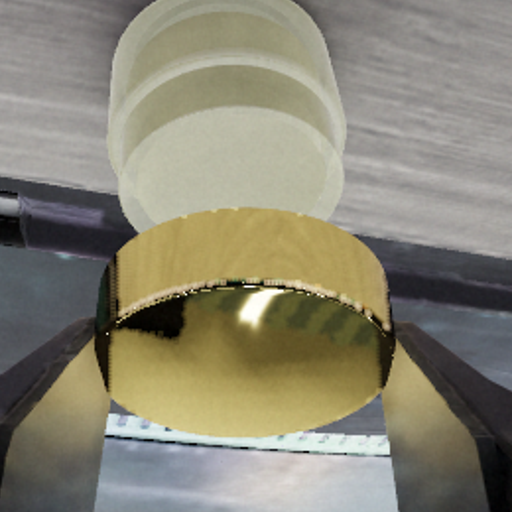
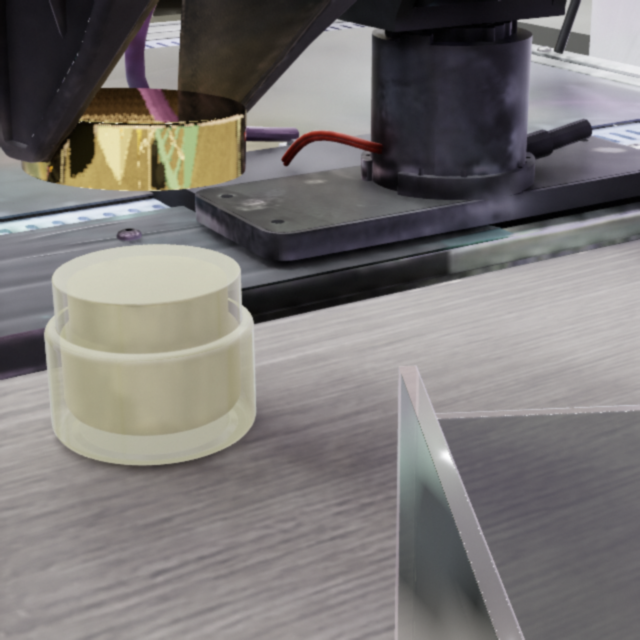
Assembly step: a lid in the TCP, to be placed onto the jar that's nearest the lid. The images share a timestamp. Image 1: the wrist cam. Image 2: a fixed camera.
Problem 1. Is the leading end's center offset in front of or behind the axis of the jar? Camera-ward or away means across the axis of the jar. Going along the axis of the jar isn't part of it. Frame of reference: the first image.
behind
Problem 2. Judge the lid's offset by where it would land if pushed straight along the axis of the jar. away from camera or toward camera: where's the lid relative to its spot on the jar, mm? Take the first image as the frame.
away from camera, 2.1 mm
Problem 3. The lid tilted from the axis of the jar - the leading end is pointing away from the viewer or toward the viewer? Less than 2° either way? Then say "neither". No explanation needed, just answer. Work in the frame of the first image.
neither
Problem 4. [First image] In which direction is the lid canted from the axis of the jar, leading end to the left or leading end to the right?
right
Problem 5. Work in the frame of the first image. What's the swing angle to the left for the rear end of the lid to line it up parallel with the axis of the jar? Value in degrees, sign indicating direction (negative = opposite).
-3.8
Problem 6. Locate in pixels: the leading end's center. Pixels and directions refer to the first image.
(243, 304)
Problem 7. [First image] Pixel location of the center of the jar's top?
(232, 192)
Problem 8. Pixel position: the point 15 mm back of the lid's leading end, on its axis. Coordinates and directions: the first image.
(244, 371)
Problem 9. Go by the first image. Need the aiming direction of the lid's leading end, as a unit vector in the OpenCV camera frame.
[-0.01, -0.75, 0.66]
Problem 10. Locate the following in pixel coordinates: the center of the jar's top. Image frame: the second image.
(147, 271)
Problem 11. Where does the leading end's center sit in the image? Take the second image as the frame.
(134, 166)
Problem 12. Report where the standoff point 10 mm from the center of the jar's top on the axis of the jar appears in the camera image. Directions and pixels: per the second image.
(144, 234)
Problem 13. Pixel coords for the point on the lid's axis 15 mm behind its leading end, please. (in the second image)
(134, 106)
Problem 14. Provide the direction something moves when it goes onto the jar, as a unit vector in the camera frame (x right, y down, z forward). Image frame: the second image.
[0.01, 0.94, 0.35]
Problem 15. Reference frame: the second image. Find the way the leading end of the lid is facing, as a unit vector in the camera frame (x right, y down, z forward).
[-0.04, 0.95, 0.31]
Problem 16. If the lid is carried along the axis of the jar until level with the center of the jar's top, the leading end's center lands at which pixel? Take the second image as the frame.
(140, 270)
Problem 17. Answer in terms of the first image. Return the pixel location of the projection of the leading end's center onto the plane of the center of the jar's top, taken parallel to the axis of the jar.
(233, 199)
